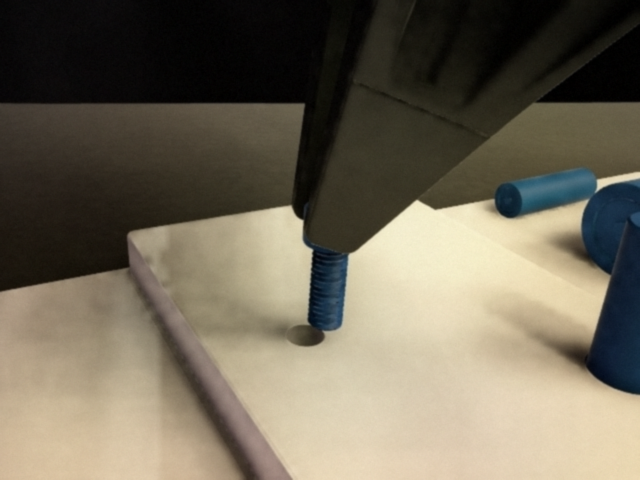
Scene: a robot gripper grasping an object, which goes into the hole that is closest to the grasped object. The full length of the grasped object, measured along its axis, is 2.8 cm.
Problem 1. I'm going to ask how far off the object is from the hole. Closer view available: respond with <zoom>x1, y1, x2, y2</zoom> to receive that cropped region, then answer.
<zoom>230, 210, 400, 380</zoom>
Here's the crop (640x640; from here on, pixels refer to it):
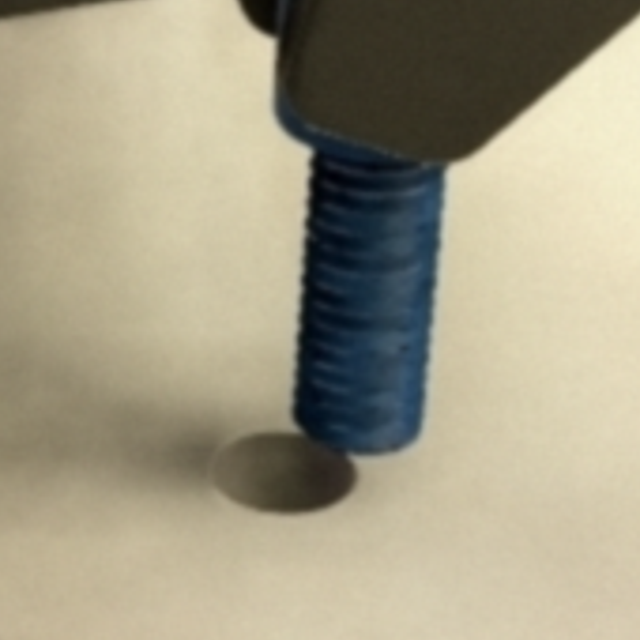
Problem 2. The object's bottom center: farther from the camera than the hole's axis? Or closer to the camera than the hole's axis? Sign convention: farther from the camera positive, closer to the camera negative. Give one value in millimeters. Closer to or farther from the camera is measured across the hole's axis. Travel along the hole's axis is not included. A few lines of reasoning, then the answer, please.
Bottom at x=356, y=423, hole at x=283, y=470
Gap along the axis ≈ 4.6 mm
Pushed straight in, it lands at x=352, y=486
Its miss has a component of 11.8 px closer to the camera
Scale that way ≈ 9.02 px/mm
Offset = 11.8 / 9.02 = 1.3 mm
=> -1.3
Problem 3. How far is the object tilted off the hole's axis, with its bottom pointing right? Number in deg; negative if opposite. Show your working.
Bottom at x=356, y=423
10 mm back along its center line: x=368, y=279
If it were straight, that would be at x=366, y=280
The difference has a component of 2.4 px right
At about 16.79 px/mm, that's 2.4 / 16.79 = 0.1 mm
Its back end leans asin(0.1 / 10) = 1° that way, so its bottom points left
=> -1
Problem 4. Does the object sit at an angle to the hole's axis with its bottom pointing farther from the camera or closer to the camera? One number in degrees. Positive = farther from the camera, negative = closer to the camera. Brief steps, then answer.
If it were straight, the object would be seen about 58° from end-on
It's seen about 59° from end-on
Its back end leans 59 - 58 = 1° farther from the camera, so its bottom points closer to the camera
=> -1
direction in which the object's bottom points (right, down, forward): [-0.07, 0.91, 0.40]
